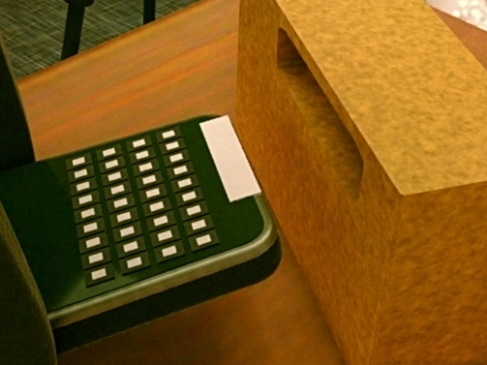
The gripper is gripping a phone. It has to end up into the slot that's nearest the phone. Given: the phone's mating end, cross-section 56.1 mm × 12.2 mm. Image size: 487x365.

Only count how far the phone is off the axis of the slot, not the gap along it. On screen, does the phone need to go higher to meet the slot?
Yes

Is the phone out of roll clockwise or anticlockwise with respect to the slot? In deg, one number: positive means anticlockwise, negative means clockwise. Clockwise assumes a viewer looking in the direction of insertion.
5

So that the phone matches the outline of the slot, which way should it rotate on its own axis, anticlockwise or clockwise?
clockwise

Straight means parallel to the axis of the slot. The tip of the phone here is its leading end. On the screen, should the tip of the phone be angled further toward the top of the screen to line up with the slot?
No

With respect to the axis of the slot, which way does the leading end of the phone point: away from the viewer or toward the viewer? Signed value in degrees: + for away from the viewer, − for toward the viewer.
-9

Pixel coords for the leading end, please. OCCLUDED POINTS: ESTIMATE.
[257, 180]

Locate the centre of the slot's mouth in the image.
[315, 107]

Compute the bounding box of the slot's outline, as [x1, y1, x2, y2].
[276, 27, 363, 202]

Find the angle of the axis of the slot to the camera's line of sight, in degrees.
71°

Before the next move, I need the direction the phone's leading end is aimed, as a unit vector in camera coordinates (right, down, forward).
[0.92, -0.32, 0.21]

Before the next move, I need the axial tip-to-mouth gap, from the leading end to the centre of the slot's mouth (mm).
16.0 mm

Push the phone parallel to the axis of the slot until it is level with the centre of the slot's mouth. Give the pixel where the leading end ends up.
[321, 169]

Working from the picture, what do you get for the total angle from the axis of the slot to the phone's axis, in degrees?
14°
